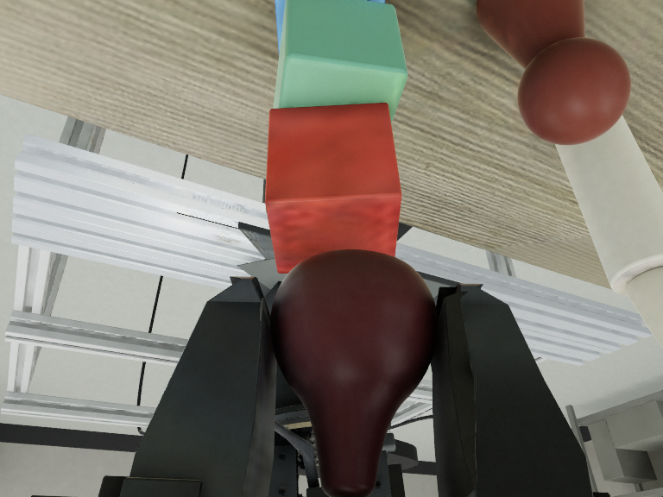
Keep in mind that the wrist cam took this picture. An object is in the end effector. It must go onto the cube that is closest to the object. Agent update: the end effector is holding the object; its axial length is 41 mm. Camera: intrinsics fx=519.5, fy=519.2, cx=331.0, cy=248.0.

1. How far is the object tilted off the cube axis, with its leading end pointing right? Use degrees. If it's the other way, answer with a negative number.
5
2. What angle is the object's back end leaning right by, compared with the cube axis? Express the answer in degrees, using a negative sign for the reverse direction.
-5
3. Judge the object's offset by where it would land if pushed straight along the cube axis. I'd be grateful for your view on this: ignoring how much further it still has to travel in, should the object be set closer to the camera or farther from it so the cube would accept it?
farther
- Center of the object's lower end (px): (354,285)
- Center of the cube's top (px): (335,240)
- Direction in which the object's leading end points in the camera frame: [0.06, -0.83, 0.55]
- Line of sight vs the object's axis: 61°
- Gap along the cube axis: 14.5 mm
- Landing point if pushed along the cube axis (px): (350,229)
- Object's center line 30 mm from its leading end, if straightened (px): (365,433)
